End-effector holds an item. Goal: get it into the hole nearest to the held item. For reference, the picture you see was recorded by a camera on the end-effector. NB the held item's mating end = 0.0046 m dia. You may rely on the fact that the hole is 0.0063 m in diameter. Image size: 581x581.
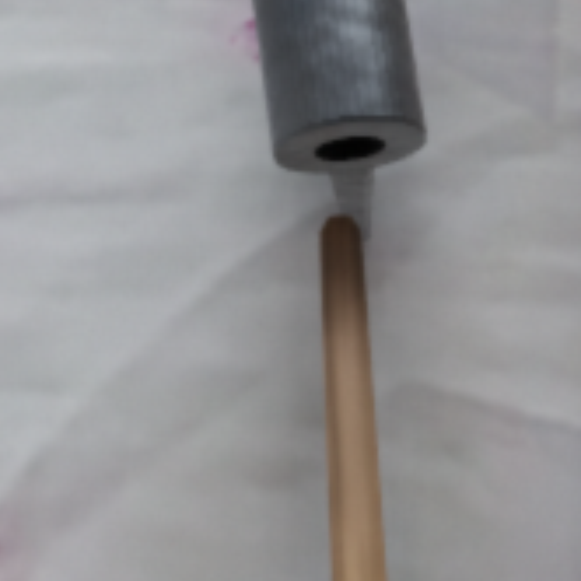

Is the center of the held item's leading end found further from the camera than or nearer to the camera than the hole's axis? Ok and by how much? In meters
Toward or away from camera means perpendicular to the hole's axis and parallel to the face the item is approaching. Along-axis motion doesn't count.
further, 0.0046 m

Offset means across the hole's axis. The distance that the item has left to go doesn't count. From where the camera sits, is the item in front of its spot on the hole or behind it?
behind

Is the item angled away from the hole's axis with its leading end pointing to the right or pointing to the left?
right

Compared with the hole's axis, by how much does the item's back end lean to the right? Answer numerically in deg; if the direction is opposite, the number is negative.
-4.6

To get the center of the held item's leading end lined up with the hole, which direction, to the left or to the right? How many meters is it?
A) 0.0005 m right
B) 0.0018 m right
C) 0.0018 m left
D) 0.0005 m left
B

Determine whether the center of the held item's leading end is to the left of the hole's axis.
yes
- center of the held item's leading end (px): [339, 218]
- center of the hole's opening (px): [350, 148]
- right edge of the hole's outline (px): [386, 144]
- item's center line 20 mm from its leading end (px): [351, 428]
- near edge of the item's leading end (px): [338, 212]
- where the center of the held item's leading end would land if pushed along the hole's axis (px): [332, 167]
